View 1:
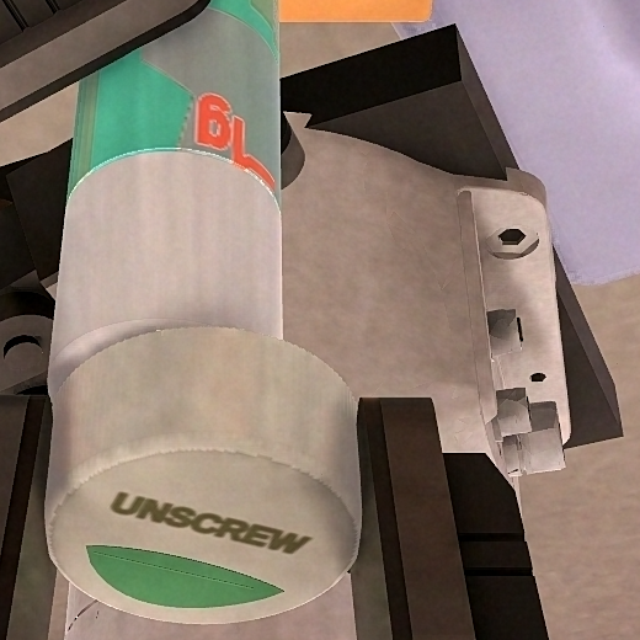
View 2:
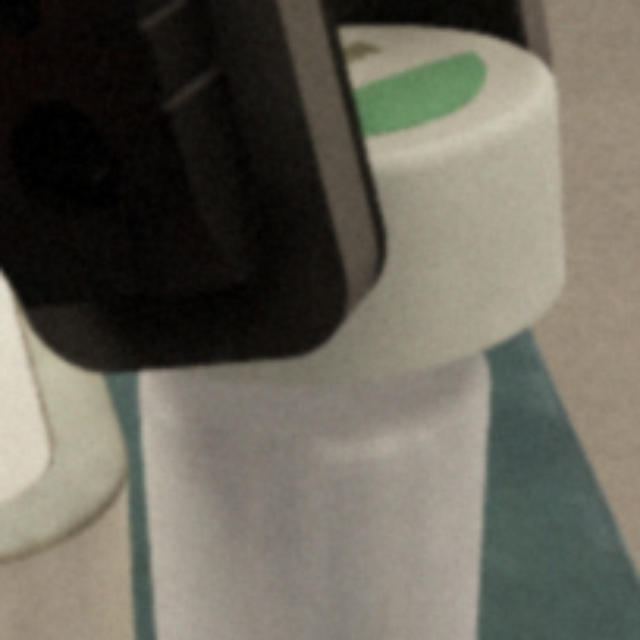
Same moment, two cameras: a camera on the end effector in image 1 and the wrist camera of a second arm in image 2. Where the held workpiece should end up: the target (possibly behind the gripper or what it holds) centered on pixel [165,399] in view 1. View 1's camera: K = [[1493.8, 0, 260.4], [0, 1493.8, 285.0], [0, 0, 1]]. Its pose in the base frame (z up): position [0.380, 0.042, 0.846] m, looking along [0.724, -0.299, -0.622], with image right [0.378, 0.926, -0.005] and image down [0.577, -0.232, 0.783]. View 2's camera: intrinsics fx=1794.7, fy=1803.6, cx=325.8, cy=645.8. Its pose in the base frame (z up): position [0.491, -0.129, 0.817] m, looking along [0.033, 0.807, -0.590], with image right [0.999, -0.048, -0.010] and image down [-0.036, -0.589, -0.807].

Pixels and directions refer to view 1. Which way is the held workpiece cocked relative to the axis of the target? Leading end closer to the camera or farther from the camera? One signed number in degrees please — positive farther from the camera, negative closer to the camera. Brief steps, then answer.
If it were straight, the held workpiece would be seen about 57° from end-on
It's seen about 52° from end-on
Its rear end leans 57 - 52 = 5° closer to the camera, so its leading end points farther from the camera
Final answer: +5

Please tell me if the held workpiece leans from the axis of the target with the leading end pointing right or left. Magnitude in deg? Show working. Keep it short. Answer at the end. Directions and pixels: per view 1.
Leading end at x=205, y=429
10 mm back along its center line: x=204, y=509
If it were straight, that would be at x=202, y=514
The difference has a component of 1.2 px right
At about 10.23 px/mm, that's 1.2 / 10.23 = 0.1 mm
Its rear end leans asin(0.1 / 10) = 1° that way, so its leading end points left
Final answer: Left, 1°

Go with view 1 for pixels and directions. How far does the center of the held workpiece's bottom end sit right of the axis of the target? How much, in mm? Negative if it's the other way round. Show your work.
Leading end at x=205, y=429, target at x=165, y=399
Gap along the axis ≈ 3.5 mm
Pushed straight on, it lands at x=206, y=400
Its miss has a component of 41.4 px right
Scale that way ≈ 9.66 px/mm
Offset = 41.4 / 9.66 = 4.3 mm
Final answer: +4.3
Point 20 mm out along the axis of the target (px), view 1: x=155, y=573
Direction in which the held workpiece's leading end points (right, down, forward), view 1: [-0.01, -0.72, 0.69]
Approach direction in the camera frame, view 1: [0.01, -0.78, 0.62]
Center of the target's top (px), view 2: x=313, y=359
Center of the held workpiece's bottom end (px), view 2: x=336, y=287
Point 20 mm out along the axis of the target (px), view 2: x=309, y=70
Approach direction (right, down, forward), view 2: [0.01, 0.81, 0.59]
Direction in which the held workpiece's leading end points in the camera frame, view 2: [0.09, 0.83, 0.55]
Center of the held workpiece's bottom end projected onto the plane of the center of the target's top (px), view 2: x=336, y=333

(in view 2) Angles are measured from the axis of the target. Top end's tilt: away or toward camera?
away

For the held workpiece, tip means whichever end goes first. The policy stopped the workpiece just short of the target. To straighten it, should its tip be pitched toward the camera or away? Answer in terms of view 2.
Its tip should be pitched away from the camera.
